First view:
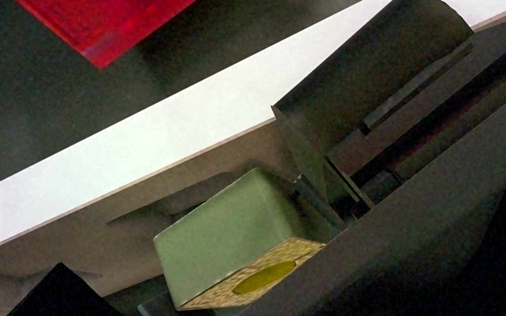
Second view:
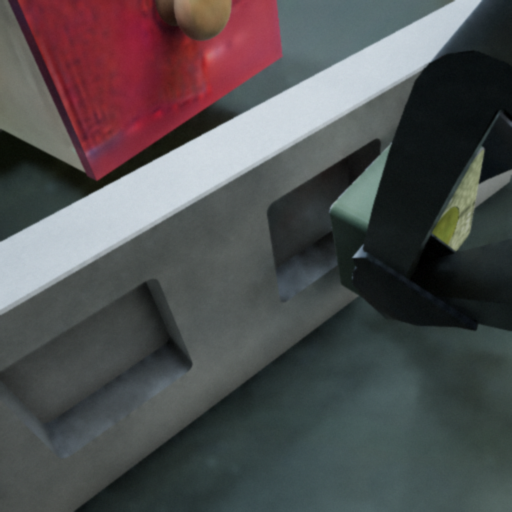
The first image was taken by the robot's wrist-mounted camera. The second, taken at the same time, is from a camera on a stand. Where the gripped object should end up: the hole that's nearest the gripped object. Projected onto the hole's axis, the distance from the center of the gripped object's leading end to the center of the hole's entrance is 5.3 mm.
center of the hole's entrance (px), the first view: x=197, y=214
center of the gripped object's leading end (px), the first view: x=237, y=213
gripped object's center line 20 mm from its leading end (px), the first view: x=264, y=275
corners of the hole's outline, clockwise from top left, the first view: x=102, y=224, x=227, y=169, x=276, y=206, x=176, y=246
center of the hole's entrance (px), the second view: x=328, y=224
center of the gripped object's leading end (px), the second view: x=375, y=207
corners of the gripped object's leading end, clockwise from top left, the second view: x=414, y=117, x=411, y=207, x=340, y=287, x=327, y=207
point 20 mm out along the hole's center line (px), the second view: x=381, y=261
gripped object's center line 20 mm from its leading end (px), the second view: x=438, y=237
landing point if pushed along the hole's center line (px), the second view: x=361, y=198
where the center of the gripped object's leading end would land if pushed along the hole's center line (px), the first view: x=232, y=197
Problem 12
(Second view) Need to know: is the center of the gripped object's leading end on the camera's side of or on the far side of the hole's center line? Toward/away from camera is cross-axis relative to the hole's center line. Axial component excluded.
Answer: far side
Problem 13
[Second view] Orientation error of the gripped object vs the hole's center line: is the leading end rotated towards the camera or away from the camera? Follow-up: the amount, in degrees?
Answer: towards, 6°
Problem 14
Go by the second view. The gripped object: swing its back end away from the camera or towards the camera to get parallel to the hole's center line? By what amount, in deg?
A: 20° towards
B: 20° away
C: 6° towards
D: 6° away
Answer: C
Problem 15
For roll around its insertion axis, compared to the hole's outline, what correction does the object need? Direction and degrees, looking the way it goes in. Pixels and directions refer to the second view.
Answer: Clockwise 8°
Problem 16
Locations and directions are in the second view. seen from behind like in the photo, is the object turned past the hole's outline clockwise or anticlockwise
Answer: anticlockwise
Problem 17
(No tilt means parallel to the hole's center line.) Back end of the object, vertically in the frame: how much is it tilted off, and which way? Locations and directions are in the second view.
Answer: 6°, up
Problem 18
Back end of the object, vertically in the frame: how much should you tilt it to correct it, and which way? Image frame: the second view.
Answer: 6°, down
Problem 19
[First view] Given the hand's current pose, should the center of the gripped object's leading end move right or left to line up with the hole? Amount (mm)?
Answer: left, 11.8 mm
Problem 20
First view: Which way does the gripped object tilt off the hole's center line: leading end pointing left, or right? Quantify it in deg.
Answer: left, 8°
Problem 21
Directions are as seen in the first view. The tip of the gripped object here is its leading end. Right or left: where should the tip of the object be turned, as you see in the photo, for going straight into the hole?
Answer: right
